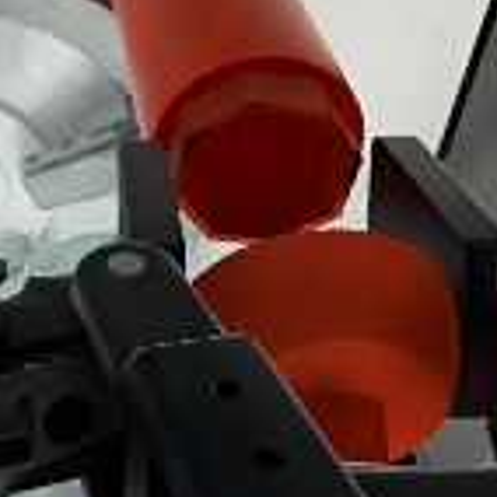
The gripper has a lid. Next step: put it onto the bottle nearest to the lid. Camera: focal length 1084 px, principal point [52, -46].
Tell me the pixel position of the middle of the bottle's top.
[265, 177]
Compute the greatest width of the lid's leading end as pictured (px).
286
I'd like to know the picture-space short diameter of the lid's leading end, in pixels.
172
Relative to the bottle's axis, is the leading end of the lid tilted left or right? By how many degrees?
2 deg right
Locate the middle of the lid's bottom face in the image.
[307, 321]
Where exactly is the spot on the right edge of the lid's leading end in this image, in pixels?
[450, 293]
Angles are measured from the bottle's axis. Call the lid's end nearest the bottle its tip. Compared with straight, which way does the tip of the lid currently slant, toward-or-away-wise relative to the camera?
Toward the camera
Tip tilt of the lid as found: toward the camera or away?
As found, the tip is tilted 6° toward the camera.
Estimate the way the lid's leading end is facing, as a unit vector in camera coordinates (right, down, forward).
[-0.01, -0.57, 0.82]
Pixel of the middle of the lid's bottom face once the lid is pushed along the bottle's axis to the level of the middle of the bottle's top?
[262, 160]
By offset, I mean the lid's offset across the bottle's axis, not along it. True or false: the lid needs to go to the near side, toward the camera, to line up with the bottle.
False
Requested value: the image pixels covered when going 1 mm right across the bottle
6.6
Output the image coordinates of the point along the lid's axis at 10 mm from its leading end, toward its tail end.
[325, 393]
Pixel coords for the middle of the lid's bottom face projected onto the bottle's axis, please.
[310, 340]
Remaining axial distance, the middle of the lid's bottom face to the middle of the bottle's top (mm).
31 mm
